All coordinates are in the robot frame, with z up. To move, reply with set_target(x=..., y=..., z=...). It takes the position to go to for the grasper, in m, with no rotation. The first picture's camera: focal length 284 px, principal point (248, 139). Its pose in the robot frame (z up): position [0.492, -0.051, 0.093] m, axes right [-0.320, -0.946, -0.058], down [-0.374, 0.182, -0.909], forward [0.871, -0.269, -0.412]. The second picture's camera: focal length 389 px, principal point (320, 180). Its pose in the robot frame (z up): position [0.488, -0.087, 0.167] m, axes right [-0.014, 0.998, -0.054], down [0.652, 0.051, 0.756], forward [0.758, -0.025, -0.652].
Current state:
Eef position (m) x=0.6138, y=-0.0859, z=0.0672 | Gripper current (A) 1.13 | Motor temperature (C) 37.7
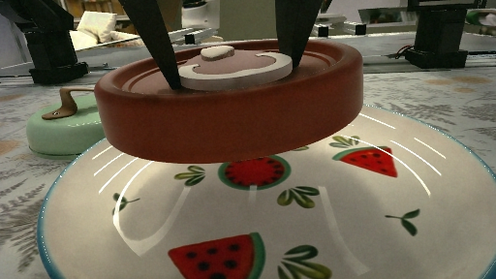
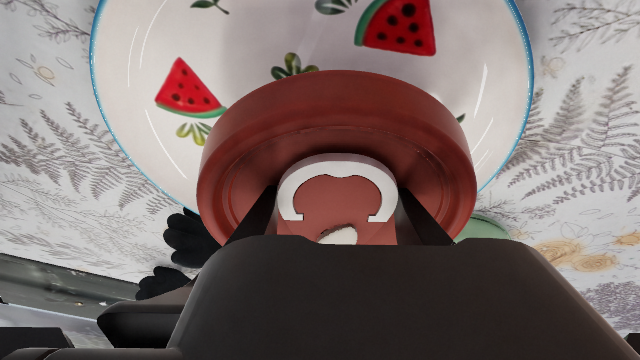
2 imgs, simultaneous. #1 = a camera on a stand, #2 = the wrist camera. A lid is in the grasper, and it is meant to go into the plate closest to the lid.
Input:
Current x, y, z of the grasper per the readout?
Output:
x=0.6138, y=-0.0859, z=0.0672

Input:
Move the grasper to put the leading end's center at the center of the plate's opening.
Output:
set_target(x=0.6133, y=-0.0996, z=0.0391)

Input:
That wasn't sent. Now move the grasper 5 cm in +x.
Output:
set_target(x=0.6638, y=-0.0859, z=0.0672)
